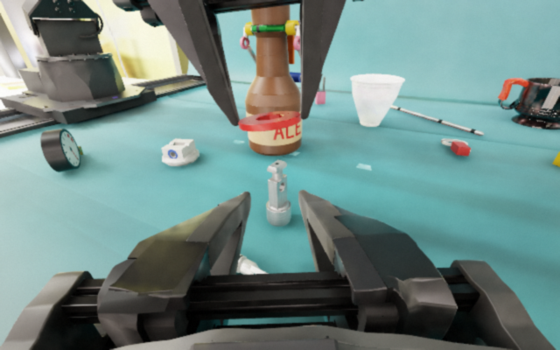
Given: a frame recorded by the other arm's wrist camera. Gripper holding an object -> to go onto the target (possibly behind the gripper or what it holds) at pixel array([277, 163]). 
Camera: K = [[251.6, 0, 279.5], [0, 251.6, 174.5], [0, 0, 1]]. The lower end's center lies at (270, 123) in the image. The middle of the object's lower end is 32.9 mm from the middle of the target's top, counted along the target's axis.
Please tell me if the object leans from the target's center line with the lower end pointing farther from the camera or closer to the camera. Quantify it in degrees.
7.3° closer
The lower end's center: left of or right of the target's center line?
Left
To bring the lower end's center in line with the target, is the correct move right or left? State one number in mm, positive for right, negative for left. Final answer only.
3.8
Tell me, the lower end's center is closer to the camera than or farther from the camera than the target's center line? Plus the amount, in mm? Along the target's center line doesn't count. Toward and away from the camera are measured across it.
2.1 mm closer
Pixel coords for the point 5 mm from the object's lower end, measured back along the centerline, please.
(269, 116)
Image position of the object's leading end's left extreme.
(239, 127)
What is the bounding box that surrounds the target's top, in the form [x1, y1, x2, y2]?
[267, 159, 285, 168]
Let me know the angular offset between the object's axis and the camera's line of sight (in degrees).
78.7
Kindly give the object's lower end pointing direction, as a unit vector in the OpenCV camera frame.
[0.12, 0.91, 0.39]
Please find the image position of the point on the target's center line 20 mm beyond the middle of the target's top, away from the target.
(276, 139)
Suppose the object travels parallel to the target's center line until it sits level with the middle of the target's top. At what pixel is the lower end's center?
(272, 165)
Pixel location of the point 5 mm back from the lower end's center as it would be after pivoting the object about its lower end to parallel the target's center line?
(270, 117)
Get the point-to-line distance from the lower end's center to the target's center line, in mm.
4.4
